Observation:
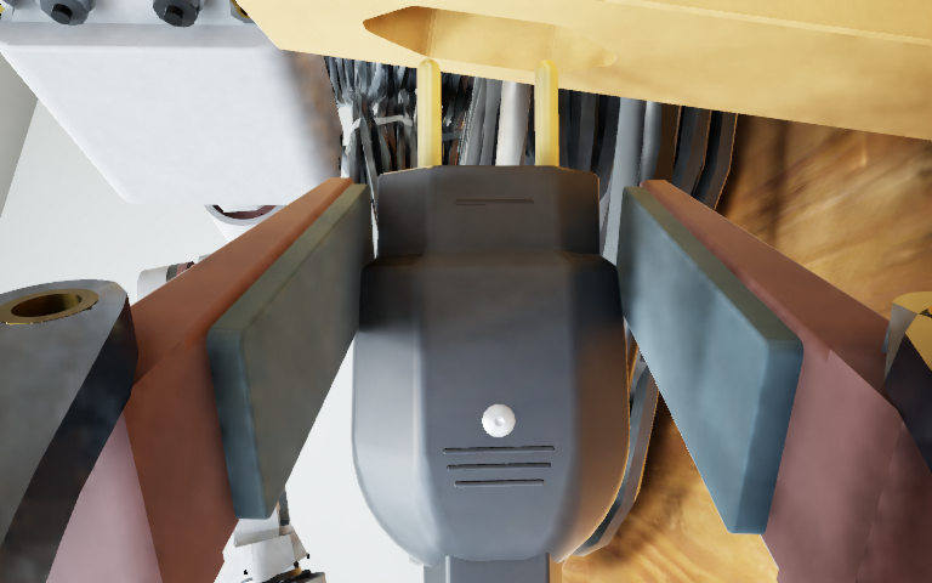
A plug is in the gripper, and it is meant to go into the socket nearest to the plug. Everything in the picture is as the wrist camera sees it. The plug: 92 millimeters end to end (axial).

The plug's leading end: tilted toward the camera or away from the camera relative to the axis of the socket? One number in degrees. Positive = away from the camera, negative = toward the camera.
1
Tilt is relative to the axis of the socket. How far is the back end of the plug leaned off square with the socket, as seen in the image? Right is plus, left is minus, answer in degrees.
9°
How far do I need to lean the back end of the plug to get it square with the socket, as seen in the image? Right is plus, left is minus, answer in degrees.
-9°
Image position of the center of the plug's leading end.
x=487, y=61
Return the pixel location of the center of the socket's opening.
x=488, y=43
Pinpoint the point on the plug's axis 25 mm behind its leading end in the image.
x=489, y=216
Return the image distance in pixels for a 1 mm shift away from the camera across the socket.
2.3
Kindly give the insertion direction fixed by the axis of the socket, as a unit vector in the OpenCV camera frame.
[0.15, -0.99, -0.02]
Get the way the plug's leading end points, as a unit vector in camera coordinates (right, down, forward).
[-0.01, -1.00, 0.00]
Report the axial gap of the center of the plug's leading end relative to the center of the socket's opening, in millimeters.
3 mm
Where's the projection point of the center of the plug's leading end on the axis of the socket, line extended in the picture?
x=485, y=61
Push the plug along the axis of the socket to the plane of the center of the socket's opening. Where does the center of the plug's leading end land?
x=490, y=42
